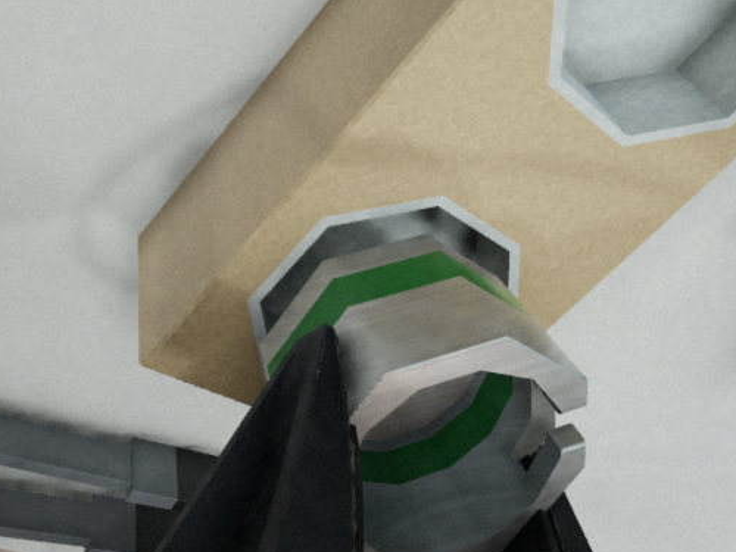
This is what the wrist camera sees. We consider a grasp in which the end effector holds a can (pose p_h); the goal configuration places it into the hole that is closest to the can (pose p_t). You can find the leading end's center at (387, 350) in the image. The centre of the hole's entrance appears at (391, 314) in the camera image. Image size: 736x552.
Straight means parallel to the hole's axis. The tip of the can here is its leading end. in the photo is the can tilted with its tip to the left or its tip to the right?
left
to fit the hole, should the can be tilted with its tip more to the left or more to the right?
right
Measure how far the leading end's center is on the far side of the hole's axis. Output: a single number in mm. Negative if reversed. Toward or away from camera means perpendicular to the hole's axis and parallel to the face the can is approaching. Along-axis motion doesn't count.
0.8
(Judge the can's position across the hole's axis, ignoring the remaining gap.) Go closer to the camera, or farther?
Closer.
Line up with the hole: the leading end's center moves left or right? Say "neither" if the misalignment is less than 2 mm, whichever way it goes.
right
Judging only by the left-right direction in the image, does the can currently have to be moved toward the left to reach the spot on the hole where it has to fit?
No
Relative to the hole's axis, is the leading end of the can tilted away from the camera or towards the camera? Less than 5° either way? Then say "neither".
away
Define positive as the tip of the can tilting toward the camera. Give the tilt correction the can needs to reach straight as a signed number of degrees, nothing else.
7
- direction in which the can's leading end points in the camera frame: [-0.34, -0.46, 0.82]
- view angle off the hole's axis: 45°
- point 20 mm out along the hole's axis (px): (420, 399)
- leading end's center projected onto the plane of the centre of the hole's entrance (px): (378, 322)
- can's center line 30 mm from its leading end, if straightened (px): (436, 497)
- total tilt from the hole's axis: 11°
